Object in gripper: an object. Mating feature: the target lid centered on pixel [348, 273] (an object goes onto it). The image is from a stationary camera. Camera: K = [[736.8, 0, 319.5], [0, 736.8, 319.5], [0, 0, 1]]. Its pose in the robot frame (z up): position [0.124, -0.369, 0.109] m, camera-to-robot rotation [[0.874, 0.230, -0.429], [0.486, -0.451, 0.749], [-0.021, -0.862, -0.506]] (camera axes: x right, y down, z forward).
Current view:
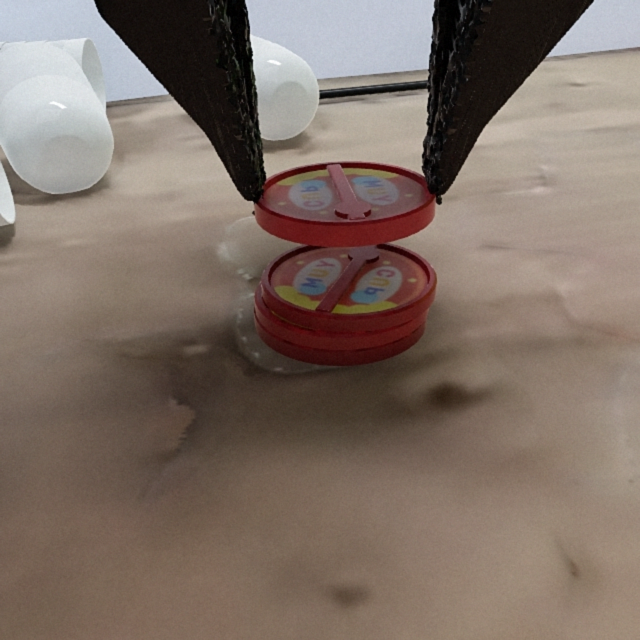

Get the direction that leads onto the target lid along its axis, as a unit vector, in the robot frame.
[0.00, 0.00, -1.00]

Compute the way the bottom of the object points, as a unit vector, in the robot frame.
[0.01, -0.01, -1.00]

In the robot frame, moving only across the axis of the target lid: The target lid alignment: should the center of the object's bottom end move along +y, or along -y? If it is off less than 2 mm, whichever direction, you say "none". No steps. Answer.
-y

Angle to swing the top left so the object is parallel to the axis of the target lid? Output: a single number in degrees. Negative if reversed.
-0.6

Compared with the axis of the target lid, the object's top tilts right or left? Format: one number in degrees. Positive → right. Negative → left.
-0.6

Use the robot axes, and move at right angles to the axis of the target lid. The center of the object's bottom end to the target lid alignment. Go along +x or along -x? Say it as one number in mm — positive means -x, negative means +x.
-3.1

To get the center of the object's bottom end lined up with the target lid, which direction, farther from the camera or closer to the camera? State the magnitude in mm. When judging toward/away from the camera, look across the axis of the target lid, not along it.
closer, 4.8 mm
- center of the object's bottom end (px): (344, 210)
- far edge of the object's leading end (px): (344, 180)
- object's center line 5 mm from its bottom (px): (344, 193)
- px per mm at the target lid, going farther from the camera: 1.6
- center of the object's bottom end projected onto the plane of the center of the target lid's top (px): (344, 266)
